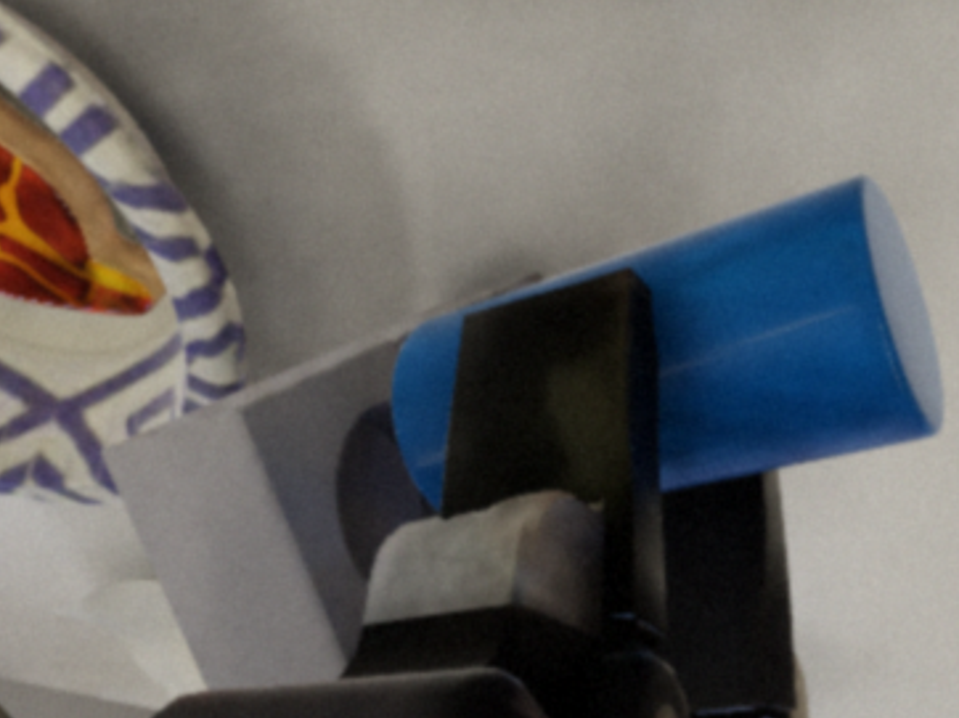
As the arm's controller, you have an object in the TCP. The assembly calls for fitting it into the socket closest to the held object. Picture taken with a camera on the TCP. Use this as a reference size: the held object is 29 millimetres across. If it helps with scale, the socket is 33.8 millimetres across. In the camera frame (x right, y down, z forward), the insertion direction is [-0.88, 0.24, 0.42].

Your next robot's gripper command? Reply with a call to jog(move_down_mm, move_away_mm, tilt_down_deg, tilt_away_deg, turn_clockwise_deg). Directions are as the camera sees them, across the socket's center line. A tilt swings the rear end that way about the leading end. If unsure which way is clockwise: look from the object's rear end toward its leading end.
jog(9.7, 16.6, 0, 1, 0)

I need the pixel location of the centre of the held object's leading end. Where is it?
(463, 421)

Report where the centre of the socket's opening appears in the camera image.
(412, 502)

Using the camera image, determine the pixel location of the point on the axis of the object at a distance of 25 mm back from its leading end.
(623, 378)

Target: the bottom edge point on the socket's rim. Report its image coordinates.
(434, 605)

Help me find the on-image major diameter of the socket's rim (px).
212

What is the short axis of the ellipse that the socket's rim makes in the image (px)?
136

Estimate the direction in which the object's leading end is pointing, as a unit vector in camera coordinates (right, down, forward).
[-0.86, 0.25, 0.44]

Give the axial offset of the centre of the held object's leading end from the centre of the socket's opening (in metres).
0.025

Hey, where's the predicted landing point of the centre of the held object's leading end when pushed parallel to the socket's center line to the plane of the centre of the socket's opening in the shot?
(326, 457)

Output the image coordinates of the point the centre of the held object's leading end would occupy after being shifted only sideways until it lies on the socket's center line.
(540, 473)
